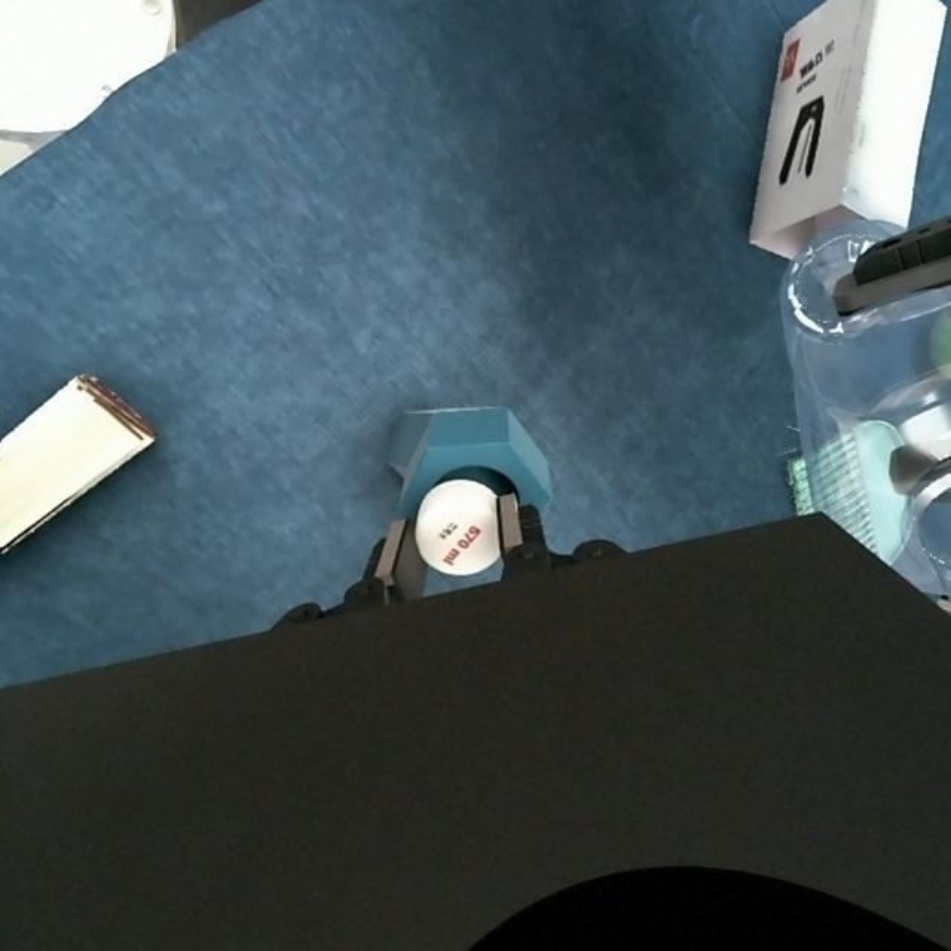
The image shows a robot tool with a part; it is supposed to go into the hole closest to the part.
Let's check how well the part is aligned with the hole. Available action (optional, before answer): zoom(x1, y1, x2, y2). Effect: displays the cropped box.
zoom(370, 410, 580, 620)
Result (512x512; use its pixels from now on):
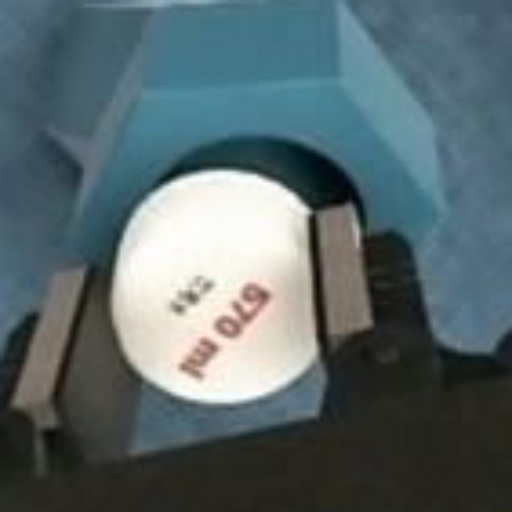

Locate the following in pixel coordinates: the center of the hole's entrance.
[255, 227]

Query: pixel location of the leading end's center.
[224, 259]

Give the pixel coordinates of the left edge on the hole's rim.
[144, 221]

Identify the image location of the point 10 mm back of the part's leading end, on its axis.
[221, 294]

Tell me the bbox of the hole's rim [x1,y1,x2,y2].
[146, 135, 367, 310]

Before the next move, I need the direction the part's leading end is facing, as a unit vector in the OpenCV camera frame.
[0.01, -0.45, 0.89]

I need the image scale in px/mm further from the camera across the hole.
5.1

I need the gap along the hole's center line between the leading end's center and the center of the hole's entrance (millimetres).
3.0

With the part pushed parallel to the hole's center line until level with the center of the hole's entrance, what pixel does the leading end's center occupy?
[224, 248]

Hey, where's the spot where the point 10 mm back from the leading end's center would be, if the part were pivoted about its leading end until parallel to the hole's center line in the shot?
[221, 301]

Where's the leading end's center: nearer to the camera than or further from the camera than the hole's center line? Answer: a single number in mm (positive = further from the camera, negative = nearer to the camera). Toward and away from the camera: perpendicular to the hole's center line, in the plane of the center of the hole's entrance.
4.5

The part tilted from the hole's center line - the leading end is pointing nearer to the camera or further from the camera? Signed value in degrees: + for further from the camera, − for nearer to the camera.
8

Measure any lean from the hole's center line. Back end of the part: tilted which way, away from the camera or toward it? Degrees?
Toward the camera, 8°
